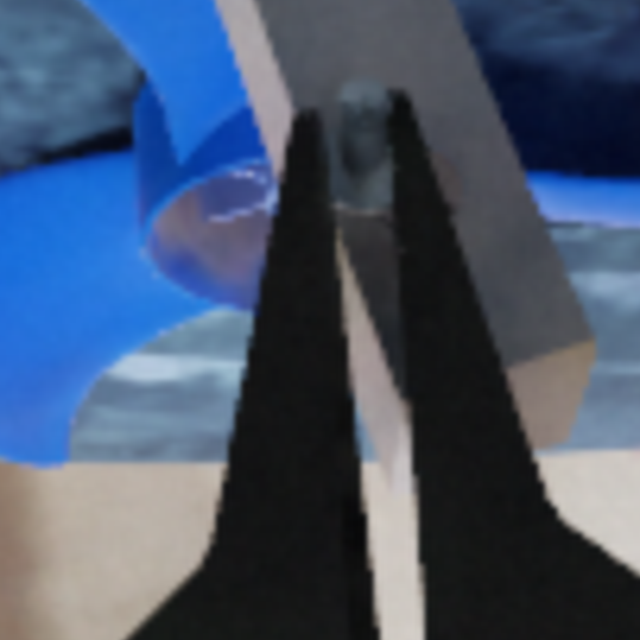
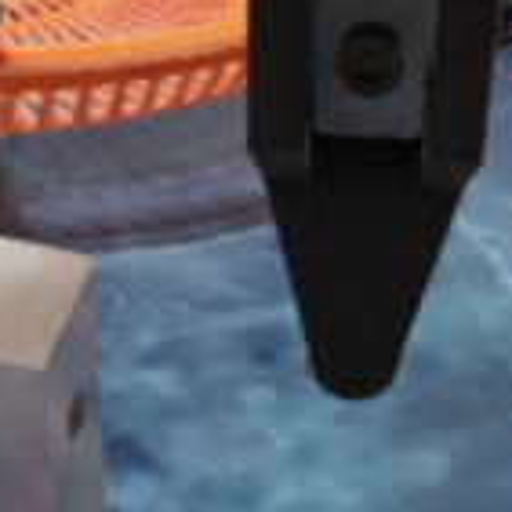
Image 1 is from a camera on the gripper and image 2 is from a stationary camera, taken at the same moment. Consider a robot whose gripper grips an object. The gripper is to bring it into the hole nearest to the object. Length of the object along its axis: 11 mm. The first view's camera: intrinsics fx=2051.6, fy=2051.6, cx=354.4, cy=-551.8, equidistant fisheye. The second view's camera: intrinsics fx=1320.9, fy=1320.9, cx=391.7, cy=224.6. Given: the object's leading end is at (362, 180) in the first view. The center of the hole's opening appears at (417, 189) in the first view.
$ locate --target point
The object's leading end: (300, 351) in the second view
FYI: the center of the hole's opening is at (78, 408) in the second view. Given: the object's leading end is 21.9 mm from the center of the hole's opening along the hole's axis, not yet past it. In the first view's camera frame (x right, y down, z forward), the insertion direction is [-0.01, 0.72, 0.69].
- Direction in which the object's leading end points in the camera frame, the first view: [-0.01, 0.74, 0.67]

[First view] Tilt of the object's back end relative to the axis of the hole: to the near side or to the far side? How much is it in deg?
Far side, 2 degrees
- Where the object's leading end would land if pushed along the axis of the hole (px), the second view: (98, 309)
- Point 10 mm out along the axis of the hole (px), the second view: (170, 428)
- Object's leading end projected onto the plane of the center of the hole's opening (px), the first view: (358, 307)
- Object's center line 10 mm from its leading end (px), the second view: (393, 373)
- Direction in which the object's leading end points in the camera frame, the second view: [-0.97, -0.23, 0.02]

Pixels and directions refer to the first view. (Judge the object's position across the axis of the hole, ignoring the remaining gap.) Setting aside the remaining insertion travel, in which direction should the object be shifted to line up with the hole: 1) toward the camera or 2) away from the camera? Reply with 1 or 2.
2

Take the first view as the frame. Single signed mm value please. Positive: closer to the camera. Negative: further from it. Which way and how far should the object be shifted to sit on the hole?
-10.0
